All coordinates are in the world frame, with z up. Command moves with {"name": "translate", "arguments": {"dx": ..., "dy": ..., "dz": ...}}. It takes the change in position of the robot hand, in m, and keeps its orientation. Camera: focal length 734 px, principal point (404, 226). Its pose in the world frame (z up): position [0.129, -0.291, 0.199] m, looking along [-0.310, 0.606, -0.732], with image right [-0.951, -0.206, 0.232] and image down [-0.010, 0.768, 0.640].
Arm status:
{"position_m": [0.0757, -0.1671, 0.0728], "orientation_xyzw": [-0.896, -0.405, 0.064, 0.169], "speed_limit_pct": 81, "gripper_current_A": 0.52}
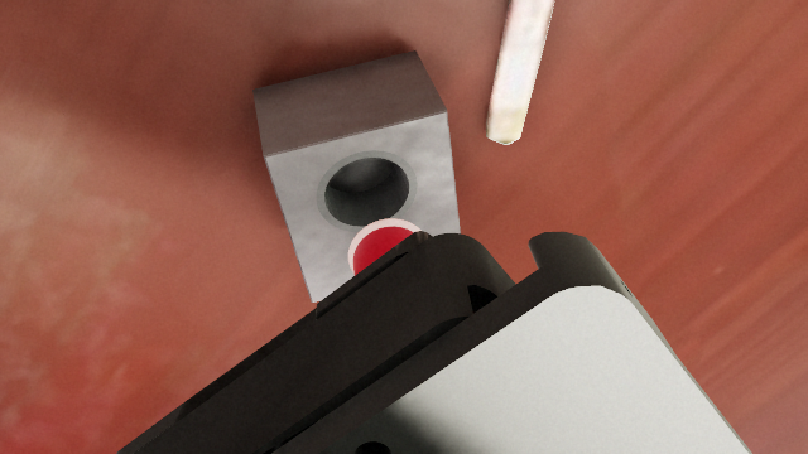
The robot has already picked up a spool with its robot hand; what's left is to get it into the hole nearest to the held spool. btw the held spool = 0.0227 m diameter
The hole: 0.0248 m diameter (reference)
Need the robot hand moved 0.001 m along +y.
{"name": "translate", "arguments": {"dx": 0.0000, "dy": 0.0010, "dz": 0.0000}}
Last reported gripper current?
0.52 A
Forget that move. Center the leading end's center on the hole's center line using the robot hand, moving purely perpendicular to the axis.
{"name": "translate", "arguments": {"dx": 0.0036, "dy": -0.0066, "dz": 0.0000}}
